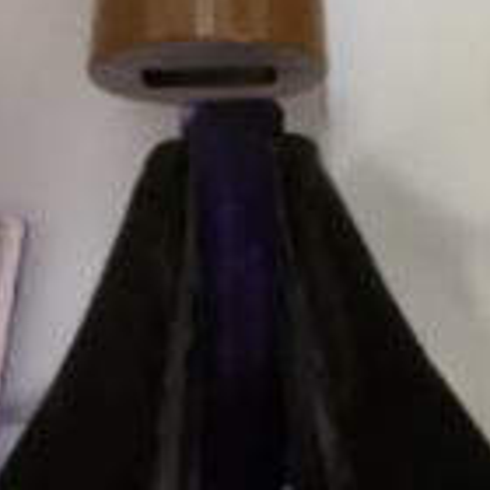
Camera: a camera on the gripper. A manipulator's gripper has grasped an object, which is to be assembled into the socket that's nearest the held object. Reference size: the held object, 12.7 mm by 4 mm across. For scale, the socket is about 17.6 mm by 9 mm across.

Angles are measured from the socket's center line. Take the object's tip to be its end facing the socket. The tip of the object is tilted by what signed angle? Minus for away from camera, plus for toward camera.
+16°
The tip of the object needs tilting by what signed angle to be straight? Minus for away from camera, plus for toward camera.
-16°
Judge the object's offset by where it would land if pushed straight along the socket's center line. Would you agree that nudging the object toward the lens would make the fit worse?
Yes
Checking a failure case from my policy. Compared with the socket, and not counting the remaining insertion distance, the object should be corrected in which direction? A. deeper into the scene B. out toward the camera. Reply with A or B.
A
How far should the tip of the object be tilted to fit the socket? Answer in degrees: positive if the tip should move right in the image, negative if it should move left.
+2°
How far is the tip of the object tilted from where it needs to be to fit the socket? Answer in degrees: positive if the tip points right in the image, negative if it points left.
-2°
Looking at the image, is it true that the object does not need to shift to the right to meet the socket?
Yes
